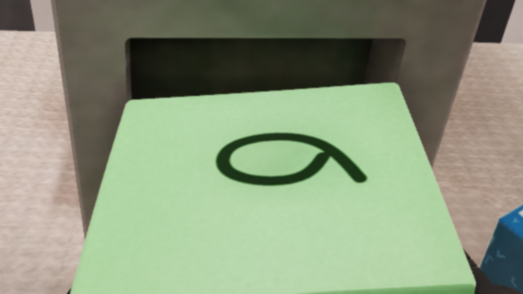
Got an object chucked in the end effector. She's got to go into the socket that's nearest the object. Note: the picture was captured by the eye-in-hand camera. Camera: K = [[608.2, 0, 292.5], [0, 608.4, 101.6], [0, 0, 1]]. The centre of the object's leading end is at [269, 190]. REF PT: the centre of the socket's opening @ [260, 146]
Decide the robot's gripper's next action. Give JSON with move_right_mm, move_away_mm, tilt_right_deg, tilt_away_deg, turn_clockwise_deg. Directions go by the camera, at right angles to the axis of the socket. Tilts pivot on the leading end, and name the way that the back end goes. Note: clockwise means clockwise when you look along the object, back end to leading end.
{"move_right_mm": 0.1, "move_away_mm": -7.5, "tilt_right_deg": 6, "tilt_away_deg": 6, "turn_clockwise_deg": 7}
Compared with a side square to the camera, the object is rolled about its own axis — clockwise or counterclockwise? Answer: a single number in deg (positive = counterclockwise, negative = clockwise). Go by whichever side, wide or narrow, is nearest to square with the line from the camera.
+1
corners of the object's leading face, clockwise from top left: [124, 96], [397, 79], [385, 265], [163, 281]
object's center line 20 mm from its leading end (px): [271, 240]
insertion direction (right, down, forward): [-0.17, -0.59, 0.79]
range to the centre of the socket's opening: 18.2 cm
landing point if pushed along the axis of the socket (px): [264, 164]
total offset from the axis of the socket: 7.5 mm
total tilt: 8 degrees
